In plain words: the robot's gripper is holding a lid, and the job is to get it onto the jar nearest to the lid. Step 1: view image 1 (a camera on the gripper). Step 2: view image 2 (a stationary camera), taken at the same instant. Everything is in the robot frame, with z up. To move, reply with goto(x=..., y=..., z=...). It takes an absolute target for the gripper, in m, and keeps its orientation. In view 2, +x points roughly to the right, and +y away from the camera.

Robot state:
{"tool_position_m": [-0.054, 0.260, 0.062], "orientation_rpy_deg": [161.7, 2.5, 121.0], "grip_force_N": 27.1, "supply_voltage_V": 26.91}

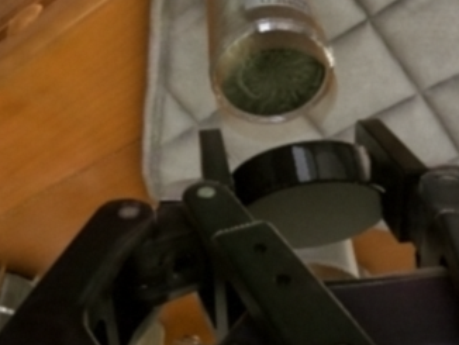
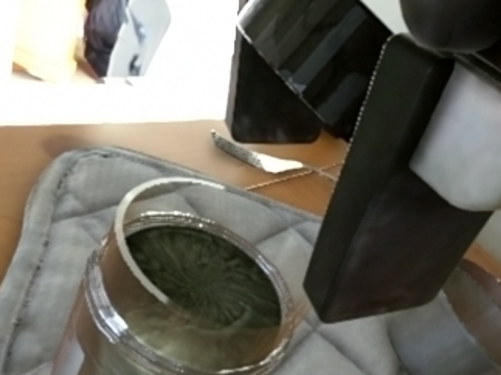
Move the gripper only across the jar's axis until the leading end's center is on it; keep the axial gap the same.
goto(x=-0.060, y=0.252, z=0.062)
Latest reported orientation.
[161.7, 2.5, 121.0]
